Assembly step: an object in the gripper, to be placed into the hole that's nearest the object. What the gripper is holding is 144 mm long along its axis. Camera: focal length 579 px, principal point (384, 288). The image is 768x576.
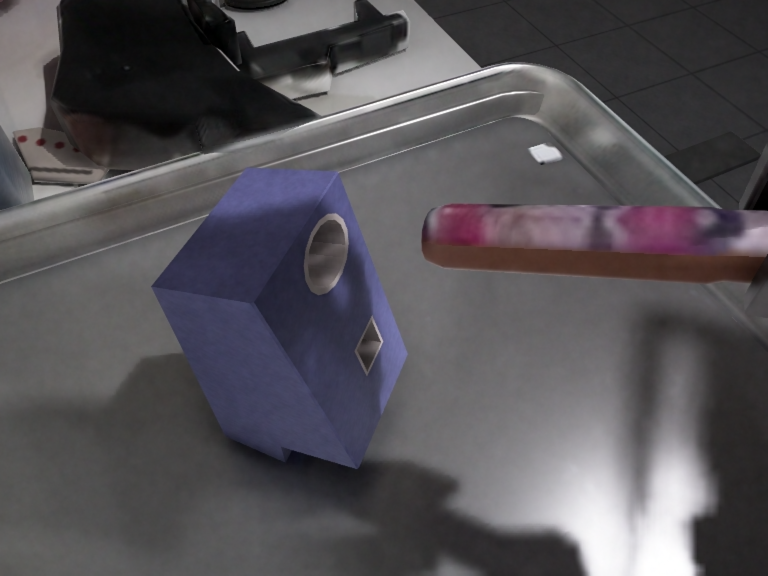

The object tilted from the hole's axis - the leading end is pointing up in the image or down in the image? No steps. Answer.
Down
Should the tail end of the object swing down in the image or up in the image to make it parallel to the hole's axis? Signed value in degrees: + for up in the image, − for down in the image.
-3.0
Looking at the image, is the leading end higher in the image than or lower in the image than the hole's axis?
Higher
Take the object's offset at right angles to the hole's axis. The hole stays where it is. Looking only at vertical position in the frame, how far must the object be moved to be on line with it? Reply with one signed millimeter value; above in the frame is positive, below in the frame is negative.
-7.1 mm
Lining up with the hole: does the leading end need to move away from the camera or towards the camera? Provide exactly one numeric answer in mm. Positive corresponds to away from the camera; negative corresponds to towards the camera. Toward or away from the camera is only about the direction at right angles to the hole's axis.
-3.1
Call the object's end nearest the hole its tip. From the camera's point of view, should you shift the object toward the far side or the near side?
The near side
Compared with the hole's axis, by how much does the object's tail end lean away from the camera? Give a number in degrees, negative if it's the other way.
1.7
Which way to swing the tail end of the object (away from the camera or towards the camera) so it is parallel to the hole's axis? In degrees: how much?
Towards, 1.7°
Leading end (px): (429, 235)
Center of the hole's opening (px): (327, 253)
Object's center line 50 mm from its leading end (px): (663, 243)
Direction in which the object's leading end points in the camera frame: [-0.91, -0.07, 0.41]
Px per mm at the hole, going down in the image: 4.0
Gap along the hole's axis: 25.7 mm
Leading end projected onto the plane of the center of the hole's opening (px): (336, 226)
